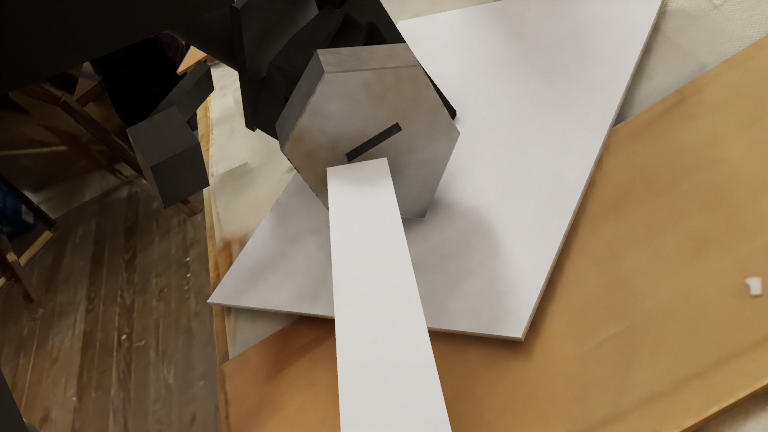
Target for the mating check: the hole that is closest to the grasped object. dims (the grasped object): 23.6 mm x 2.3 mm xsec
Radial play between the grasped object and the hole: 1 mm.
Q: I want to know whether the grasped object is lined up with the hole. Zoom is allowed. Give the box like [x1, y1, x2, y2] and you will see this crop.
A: [220, 80, 440, 300]
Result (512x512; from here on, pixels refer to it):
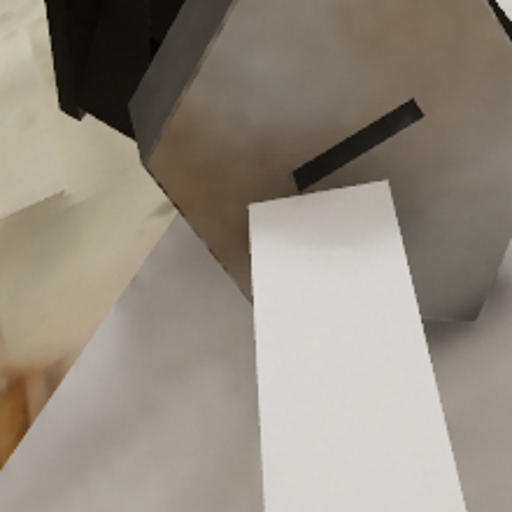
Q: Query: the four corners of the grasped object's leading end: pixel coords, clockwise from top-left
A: x=248, y=204, x=387, y=180, x=389, y=192, x=250, y=217
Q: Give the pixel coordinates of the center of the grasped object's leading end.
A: x=319, y=198
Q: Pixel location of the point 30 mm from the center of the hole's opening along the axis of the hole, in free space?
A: x=393, y=236
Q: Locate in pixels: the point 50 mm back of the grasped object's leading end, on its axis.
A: x=338, y=331
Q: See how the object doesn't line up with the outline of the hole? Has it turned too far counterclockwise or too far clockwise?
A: clockwise
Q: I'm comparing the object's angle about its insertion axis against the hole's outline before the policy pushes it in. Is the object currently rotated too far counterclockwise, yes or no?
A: No.
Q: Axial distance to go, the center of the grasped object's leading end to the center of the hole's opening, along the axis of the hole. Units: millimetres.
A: 13.1 mm
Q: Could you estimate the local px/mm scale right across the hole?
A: 5.8
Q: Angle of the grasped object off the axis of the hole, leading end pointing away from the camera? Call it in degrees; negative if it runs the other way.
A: +11
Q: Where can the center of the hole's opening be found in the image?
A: x=355, y=145
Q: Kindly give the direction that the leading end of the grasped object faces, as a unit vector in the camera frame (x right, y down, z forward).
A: [-0.09, -0.44, 0.90]
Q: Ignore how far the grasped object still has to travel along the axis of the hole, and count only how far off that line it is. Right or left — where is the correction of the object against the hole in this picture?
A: Right
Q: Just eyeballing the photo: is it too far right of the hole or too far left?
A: It's too far left.
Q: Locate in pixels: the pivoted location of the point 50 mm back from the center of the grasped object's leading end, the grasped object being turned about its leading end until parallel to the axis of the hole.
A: x=383, y=372
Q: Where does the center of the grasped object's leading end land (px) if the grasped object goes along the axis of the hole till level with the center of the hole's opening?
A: x=305, y=160
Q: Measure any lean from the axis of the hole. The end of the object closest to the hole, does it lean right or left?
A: It leans right.
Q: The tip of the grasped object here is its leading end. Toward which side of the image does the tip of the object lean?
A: Right
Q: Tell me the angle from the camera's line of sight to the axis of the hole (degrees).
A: 32°
